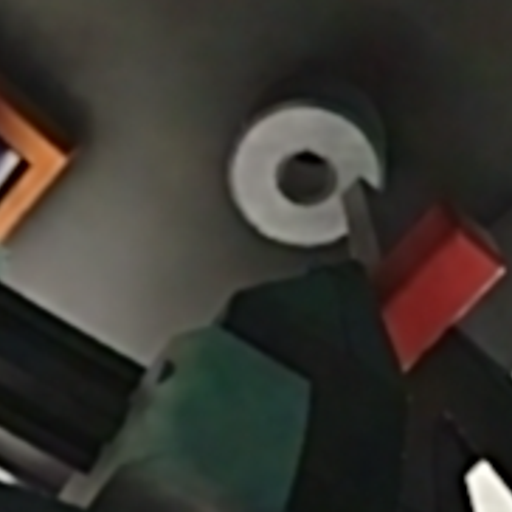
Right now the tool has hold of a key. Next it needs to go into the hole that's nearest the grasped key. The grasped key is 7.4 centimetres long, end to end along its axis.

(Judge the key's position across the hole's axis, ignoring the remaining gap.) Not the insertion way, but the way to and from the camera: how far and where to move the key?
4 mm farther from the camera

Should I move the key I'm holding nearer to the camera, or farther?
I should move it farther.

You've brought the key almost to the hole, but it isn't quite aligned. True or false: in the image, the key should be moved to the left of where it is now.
True

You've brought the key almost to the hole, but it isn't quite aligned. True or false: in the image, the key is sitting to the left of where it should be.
False

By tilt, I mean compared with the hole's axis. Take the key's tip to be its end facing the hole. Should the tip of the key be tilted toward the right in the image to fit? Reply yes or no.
yes

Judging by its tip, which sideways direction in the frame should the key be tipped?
Right

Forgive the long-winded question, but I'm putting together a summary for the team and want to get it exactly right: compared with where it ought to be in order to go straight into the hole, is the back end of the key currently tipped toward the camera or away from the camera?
Toward

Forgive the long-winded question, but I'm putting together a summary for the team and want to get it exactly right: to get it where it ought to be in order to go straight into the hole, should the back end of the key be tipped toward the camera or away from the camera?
Away

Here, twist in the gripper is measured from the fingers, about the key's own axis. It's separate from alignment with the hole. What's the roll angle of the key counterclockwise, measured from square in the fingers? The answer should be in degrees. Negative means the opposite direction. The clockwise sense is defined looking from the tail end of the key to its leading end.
-6
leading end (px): (360, 194)
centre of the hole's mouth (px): (306, 177)
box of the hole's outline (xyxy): [276, 149, 335, 204]
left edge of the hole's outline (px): (276, 174)
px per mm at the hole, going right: 3.6
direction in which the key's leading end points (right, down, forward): [-0.15, -0.38, 0.91]
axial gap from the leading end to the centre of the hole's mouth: 1.9 cm
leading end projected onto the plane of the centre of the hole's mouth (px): (361, 168)
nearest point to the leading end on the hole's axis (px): (301, 204)
